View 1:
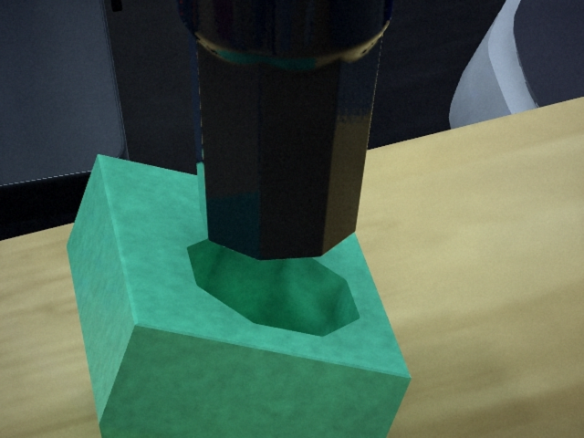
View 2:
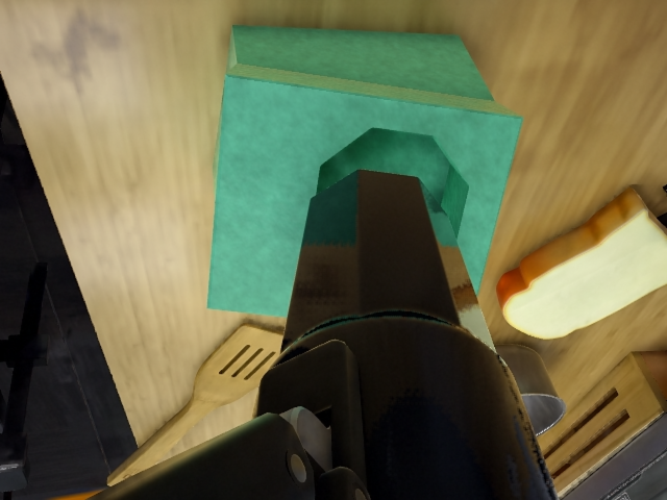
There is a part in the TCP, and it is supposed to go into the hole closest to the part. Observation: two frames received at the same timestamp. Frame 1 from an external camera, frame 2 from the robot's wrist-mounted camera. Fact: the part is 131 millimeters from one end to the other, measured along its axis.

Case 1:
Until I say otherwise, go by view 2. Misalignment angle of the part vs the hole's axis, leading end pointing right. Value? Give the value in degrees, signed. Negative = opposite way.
8.0
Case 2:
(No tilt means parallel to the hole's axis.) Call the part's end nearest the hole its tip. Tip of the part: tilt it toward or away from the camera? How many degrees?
Away, 15.4°
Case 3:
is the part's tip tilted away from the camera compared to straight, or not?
no
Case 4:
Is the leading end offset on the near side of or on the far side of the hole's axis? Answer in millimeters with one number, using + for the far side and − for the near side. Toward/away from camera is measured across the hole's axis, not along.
0.1
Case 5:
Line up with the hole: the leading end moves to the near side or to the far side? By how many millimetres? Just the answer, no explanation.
0.1 mm to the near side
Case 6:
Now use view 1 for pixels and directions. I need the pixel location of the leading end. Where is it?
(277, 221)
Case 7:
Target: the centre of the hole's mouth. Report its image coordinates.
(273, 282)
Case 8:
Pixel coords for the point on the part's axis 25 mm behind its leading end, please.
(279, 157)
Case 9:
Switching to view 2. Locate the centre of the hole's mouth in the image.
(389, 205)
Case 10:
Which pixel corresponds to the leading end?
(374, 229)
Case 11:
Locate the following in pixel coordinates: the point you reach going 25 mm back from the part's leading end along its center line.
(377, 273)
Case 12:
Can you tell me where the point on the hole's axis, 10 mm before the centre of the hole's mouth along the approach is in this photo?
(393, 213)
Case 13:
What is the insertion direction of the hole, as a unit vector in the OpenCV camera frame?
[-0.03, -0.37, 0.93]
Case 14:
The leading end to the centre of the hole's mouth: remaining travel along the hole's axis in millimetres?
19.6 mm
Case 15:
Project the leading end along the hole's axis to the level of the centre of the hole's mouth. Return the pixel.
(369, 212)
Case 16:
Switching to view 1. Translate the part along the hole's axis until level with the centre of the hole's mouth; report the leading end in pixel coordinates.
(259, 268)
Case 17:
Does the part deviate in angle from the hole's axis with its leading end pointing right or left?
right
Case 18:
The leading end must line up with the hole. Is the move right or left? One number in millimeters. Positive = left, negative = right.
-6.3
